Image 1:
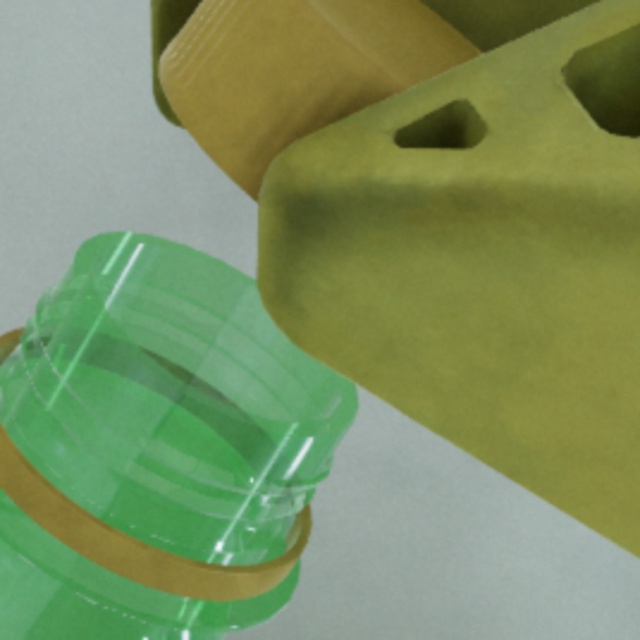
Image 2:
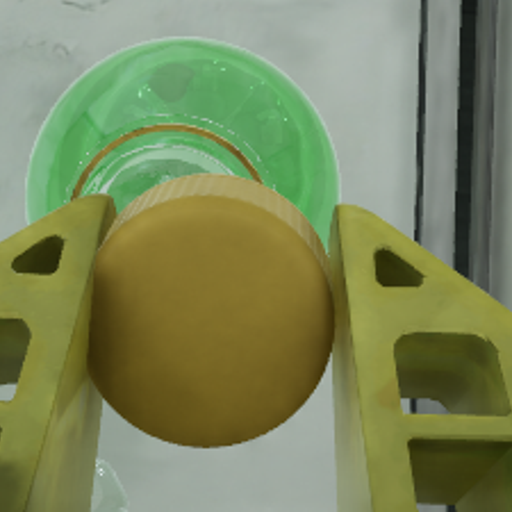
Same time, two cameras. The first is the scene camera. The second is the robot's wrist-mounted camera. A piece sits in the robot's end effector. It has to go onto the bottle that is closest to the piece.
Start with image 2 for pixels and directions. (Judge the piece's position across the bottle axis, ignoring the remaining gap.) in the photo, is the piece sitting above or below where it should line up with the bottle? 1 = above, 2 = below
2
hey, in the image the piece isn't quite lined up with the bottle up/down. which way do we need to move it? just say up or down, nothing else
up
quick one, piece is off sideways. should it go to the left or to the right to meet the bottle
to the left
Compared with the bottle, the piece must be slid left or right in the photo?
Left
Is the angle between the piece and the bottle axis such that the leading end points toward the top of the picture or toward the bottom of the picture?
Up
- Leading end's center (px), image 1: (318, 172)
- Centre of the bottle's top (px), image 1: (219, 330)
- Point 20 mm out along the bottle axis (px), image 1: (351, 116)
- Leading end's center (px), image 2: (211, 293)
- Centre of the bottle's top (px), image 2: (164, 239)
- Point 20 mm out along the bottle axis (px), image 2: (153, 264)
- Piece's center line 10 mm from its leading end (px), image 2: (206, 318)
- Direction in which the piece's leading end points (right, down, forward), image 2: [0.00, -0.09, 1.00]
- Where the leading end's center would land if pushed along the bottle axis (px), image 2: (213, 275)
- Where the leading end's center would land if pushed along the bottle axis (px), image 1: (242, 295)
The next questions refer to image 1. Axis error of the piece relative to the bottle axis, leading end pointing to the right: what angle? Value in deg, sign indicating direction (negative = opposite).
-6
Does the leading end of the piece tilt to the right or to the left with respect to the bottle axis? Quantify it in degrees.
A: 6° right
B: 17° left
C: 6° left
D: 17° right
C
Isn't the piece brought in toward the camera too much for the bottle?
No
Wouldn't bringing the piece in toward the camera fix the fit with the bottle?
Yes
